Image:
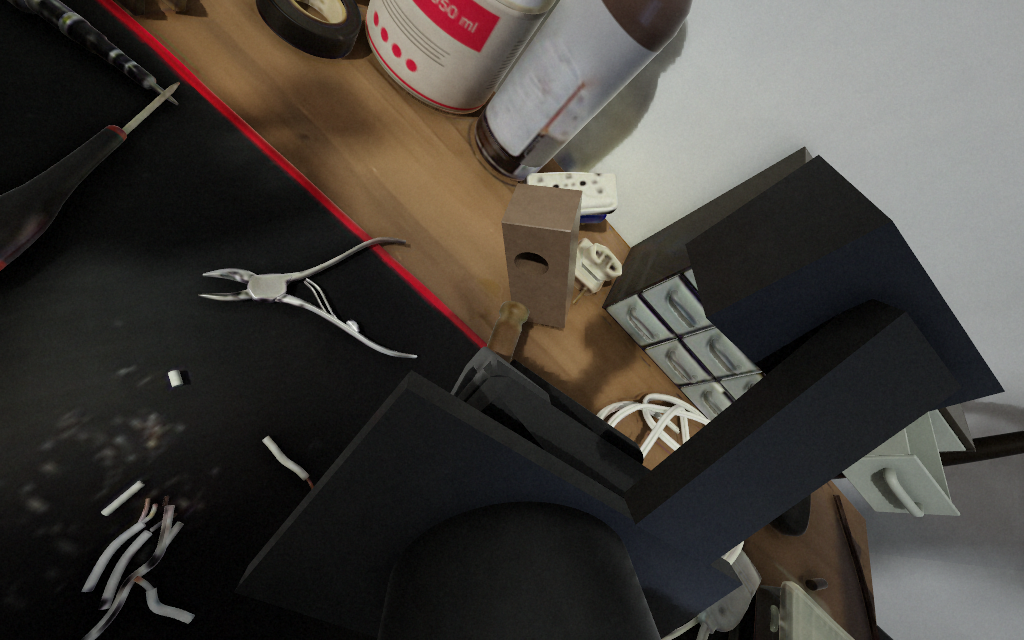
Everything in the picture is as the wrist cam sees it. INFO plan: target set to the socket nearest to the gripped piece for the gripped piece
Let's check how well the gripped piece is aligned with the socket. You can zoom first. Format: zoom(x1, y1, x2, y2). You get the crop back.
zoom(430, 200, 630, 400)
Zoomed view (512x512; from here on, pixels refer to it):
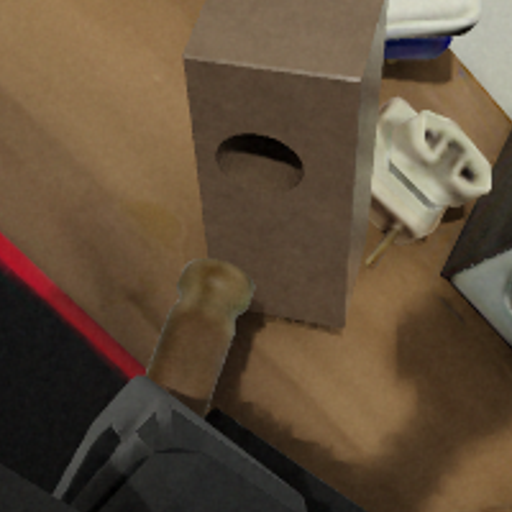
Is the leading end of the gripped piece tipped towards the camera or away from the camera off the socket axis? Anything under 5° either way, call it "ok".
ok
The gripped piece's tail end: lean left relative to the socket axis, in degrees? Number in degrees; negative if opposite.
0
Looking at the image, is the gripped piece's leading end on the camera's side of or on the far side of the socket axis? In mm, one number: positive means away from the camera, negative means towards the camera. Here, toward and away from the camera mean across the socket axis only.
-2.6
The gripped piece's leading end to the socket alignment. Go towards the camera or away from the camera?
away
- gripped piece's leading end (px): (220, 276)
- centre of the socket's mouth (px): (259, 164)
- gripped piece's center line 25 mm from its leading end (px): (185, 378)
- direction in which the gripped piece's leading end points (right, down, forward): [0.27, -0.80, 0.54]
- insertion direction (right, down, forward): [0.27, -0.80, 0.53]
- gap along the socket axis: 34.0 mm
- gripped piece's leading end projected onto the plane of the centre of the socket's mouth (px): (261, 156)
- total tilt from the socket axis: 1°
